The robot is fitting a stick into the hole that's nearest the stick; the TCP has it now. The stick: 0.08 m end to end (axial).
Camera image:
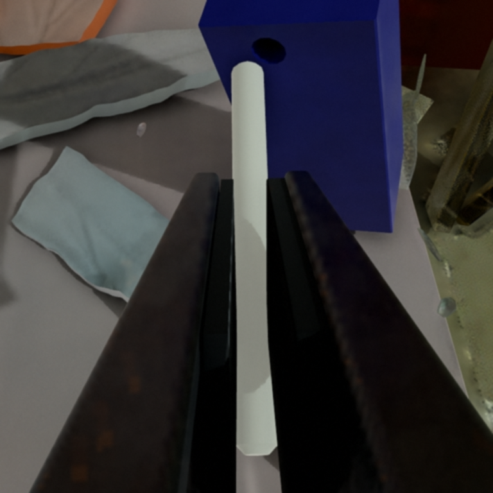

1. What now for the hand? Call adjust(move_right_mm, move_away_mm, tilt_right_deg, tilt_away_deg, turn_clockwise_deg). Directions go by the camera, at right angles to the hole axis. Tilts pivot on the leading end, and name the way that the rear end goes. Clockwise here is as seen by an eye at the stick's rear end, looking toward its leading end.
adjust(3.5, -2.7, -14, 2, 0)
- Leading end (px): [247, 67]
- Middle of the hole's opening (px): [268, 51]
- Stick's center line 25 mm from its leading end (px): [249, 165]
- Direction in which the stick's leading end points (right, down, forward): [-0.02, -0.91, 0.40]
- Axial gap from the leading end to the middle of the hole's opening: 0.37 cm
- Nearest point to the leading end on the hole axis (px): [265, 64]
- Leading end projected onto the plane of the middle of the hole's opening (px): [251, 54]
